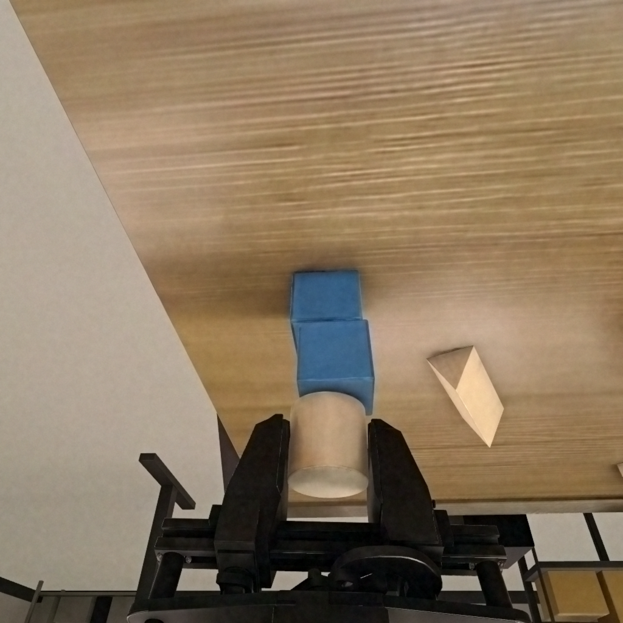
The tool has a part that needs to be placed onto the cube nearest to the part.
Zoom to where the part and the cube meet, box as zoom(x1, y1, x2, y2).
zoom(240, 350, 390, 500)
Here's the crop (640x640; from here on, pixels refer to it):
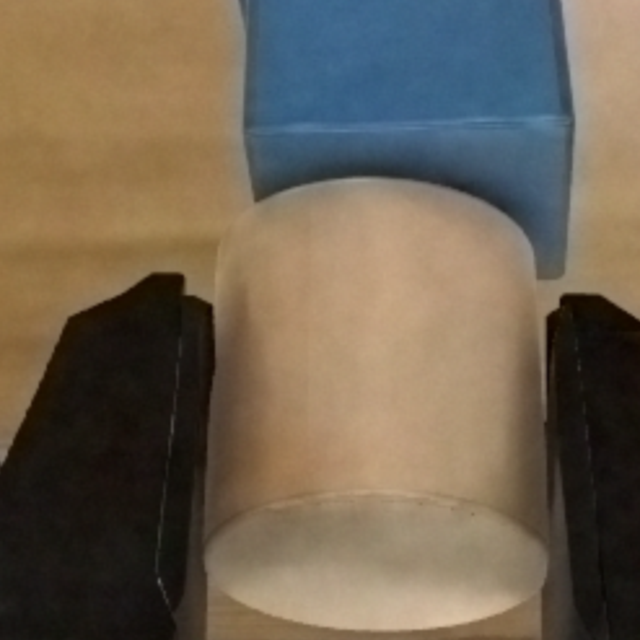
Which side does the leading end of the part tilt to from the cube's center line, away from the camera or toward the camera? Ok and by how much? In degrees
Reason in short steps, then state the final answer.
Leading end at (375, 258)
20 mm back along its center line: (374, 465)
If it were straight, that would be at (377, 465)
The difference has a component of 0.5 px toward the camera
At about 4.88 px/mm, that's 0.5 / 4.88 = 0.1 mm
Its tail end leans asin(0.1 / 20) = 0° that way
Final answer: 0°
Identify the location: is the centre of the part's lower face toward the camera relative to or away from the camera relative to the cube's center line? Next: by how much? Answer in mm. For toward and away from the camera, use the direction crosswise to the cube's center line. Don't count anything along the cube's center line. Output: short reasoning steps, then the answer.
Leading end at (375, 258), cube at (412, 211)
Gap along the axis ≈ 1.2 mm
Pushed straight on, it lands at (375, 247)
Its miss has a component of 35.6 px away from the camera
Scale that way ≈ 5.55 px/mm
Offset = 35.6 / 5.55 = 6.4 mm
Final answer: Away, 6.4 mm
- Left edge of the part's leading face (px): (217, 257)
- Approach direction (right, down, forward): [0.02, -0.75, 0.66]
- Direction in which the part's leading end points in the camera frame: [0.03, -0.75, 0.66]
